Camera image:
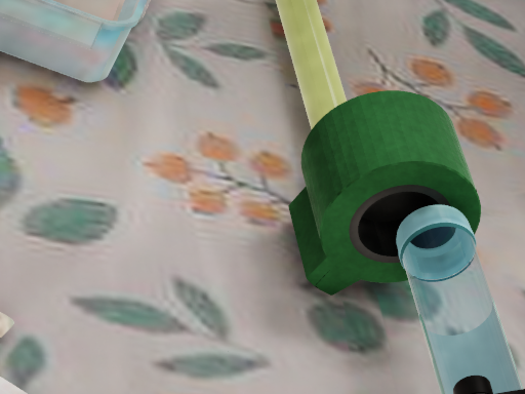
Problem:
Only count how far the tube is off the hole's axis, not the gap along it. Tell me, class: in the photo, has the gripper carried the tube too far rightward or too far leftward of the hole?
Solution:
It has carried it too far rightward.

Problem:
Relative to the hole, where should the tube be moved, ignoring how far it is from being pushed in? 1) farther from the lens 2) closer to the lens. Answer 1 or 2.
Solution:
2
